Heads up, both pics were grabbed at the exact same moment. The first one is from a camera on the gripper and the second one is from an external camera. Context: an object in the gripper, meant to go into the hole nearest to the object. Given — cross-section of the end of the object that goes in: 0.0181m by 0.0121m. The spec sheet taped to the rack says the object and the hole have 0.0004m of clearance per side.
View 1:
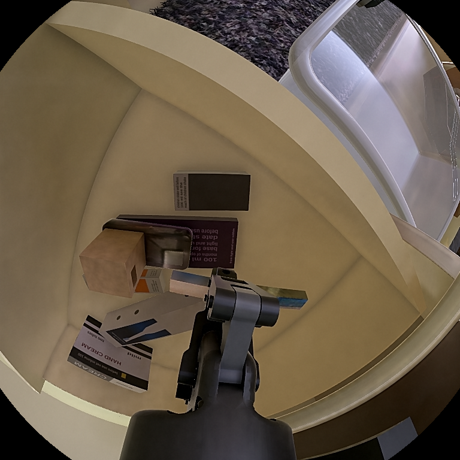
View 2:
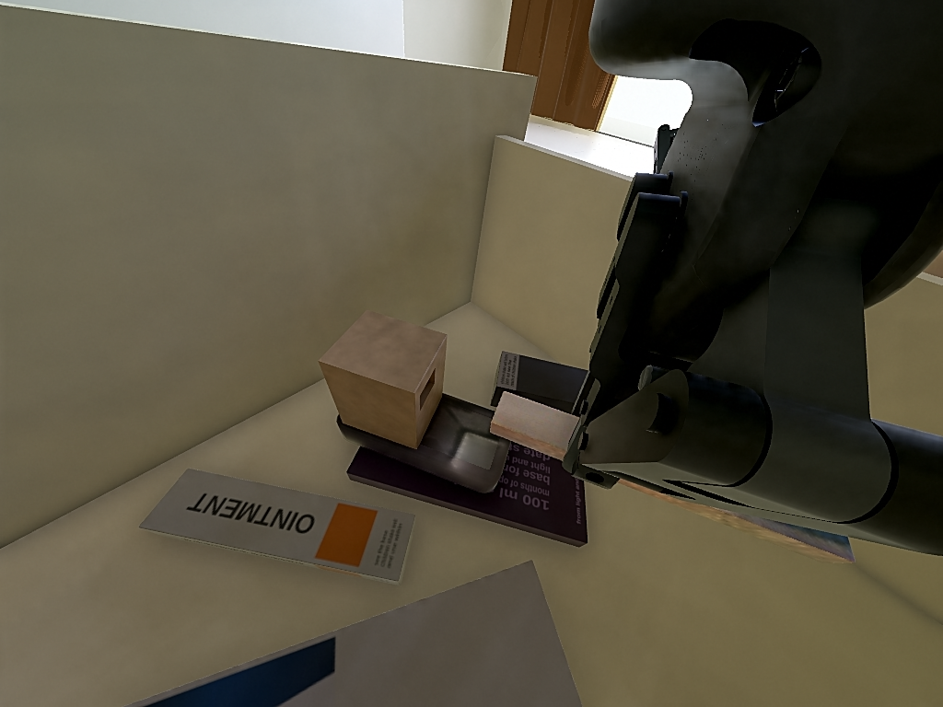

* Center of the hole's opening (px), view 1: (134,276)
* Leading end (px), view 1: (171,280)
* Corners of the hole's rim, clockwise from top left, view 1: (135,264), (137,279), (133,288), (130,272)
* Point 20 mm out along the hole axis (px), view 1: (154,278)
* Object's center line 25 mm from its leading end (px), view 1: (198,286)
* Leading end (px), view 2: (496,411)
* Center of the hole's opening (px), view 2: (427,389)
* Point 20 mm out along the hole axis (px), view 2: (465,401)
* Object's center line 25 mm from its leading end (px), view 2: (547,430)
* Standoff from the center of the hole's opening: 35.6 mm
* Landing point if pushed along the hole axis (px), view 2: (427,388)
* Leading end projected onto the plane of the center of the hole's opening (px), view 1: (134,276)
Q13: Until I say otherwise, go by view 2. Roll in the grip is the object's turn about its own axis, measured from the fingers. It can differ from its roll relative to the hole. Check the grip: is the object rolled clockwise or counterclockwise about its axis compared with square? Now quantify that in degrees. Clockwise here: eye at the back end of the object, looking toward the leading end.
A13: 11° counterclockwise
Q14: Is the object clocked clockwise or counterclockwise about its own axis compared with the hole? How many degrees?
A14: 9° counterclockwise
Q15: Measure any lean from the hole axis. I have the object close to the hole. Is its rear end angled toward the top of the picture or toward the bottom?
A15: Bottom
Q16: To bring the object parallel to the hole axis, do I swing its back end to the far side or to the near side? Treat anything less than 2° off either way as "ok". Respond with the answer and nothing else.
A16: Far side
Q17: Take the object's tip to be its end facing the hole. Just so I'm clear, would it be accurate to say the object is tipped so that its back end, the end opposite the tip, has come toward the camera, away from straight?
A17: Yes
